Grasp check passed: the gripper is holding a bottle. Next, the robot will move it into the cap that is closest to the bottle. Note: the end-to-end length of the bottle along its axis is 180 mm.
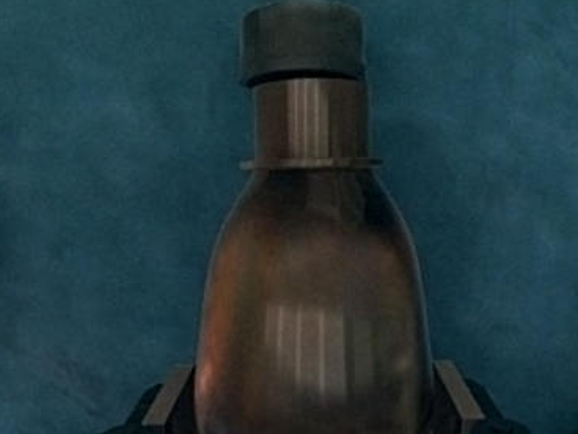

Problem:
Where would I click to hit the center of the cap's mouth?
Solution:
(302, 81)
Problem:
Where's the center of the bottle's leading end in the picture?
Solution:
(311, 86)
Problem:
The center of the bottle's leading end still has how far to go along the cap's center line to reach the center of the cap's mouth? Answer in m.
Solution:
0.005 m
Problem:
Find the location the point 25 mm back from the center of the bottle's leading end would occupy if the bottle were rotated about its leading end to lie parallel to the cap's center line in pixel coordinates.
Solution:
(313, 196)
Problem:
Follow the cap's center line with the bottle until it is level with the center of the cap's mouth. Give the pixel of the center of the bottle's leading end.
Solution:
(311, 65)
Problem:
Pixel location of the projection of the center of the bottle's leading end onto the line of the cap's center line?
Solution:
(302, 100)
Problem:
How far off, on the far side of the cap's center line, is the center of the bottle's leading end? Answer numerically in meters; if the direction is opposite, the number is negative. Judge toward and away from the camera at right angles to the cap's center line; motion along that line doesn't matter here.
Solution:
-0.018
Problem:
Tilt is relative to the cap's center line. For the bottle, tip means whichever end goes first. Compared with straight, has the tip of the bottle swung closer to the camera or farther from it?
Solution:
closer
